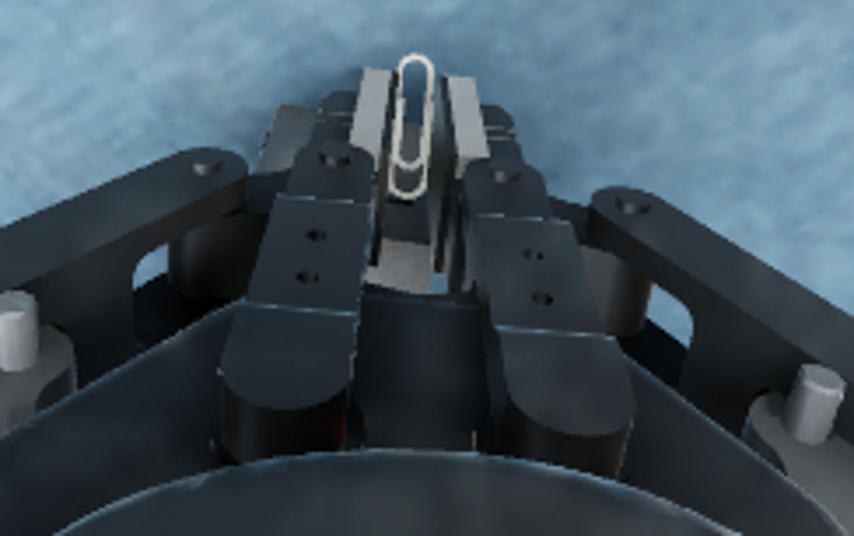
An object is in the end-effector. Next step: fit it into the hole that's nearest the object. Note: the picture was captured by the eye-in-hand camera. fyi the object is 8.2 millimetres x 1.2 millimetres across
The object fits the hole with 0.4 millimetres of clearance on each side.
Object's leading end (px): (405, 198)
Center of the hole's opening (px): (390, 200)
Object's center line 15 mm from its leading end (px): (413, 124)
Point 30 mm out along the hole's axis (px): (413, 63)
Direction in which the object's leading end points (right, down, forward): [-0.09, 0.98, 0.19]
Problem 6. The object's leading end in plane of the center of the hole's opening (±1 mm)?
Yes
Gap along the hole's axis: 0.9 mm
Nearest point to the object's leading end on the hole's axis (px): (391, 196)
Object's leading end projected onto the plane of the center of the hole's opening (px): (404, 202)
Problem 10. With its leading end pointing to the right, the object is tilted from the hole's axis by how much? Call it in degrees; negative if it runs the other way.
4
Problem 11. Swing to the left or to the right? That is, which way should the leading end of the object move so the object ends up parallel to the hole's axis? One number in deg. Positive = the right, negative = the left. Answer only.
-4
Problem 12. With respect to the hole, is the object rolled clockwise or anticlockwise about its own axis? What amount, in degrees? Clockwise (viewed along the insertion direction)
Can't tell exactly from this view: probably between 9 deg clockwise and 28 deg anticlockwise. A closer look or another angle would help.
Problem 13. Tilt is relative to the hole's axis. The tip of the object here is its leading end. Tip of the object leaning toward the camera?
Yes
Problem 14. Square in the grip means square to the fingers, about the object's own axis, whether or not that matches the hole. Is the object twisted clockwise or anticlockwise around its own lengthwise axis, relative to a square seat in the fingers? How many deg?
Can't tell exactly from this view: somewhere between 8 deg clockwise and 30 deg anticlockwise. I'd look again from closer, or from another side.
